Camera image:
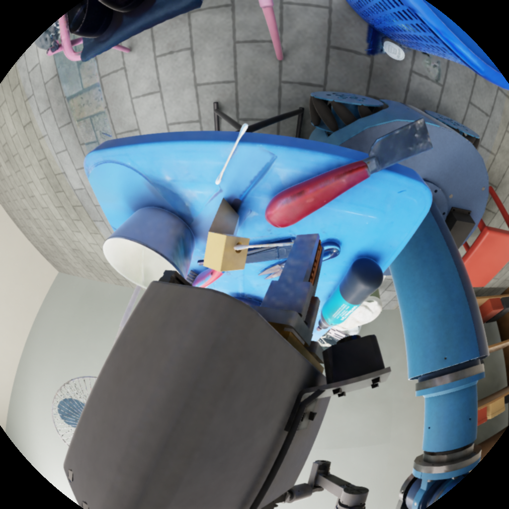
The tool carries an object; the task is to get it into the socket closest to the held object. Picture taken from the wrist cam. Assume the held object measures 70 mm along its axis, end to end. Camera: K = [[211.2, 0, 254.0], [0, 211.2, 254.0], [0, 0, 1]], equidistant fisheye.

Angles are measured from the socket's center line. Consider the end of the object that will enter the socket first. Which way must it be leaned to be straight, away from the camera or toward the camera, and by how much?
Toward the camera, 3°
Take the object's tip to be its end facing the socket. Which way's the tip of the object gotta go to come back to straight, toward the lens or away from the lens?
Toward
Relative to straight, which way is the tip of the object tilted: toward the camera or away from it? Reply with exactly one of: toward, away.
away
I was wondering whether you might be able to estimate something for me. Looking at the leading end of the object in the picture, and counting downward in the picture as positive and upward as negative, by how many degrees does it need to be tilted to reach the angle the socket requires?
-15°
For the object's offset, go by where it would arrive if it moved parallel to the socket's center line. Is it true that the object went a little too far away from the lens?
No
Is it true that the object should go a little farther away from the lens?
Yes
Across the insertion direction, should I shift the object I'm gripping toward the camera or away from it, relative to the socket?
I should shift it away from the camera.
